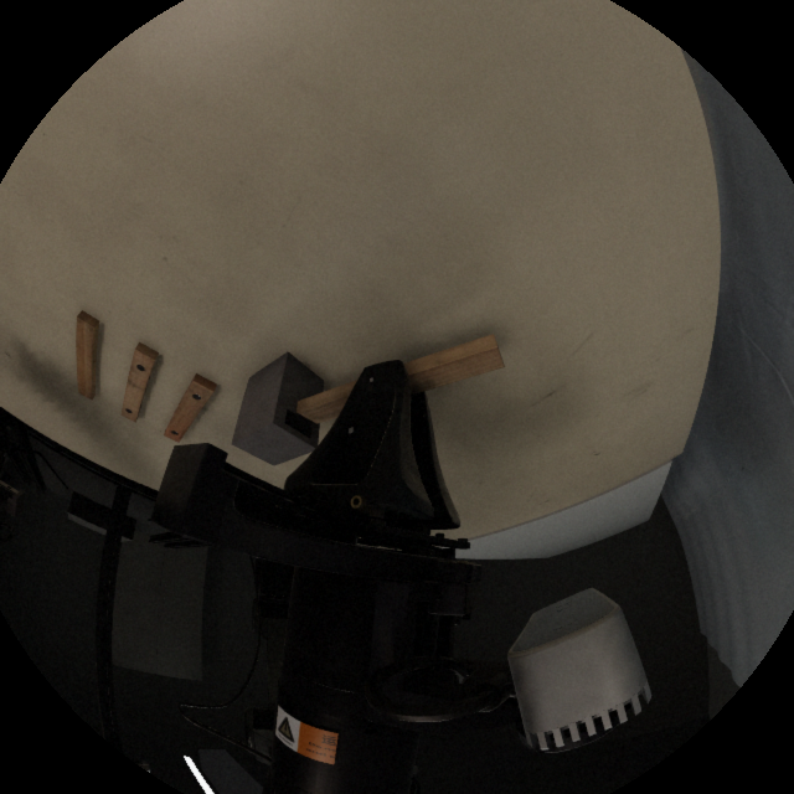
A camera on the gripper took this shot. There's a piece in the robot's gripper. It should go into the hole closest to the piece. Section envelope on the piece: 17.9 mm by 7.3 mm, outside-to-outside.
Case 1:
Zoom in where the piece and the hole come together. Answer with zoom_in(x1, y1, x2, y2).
zoom_in(260, 360, 390, 490)
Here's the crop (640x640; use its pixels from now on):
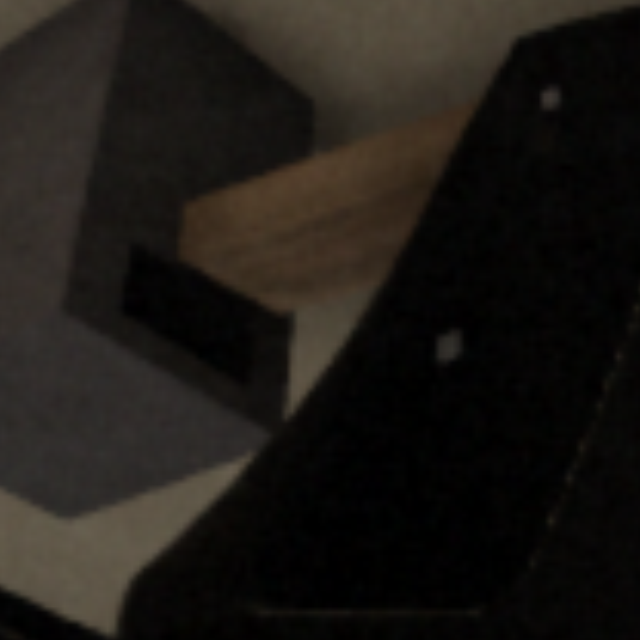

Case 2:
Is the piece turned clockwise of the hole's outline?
No.
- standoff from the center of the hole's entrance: 1.8 mm
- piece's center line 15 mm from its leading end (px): (333, 227)
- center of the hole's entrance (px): (191, 316)
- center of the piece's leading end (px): (232, 260)
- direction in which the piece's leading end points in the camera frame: [-0.89, 0.27, 0.36]

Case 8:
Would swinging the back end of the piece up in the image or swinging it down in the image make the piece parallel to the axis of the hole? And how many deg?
6° up

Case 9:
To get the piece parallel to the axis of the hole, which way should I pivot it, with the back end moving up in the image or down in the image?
up

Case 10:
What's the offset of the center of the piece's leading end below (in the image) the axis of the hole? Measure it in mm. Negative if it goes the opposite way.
-3.7

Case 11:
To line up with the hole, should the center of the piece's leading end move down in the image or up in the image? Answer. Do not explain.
down

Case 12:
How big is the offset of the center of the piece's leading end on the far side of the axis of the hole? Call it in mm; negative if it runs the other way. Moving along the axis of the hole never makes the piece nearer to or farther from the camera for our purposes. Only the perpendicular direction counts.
8.8

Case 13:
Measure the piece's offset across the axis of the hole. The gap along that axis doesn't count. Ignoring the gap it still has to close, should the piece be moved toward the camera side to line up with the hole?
Yes
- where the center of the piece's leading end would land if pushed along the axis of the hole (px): (221, 266)
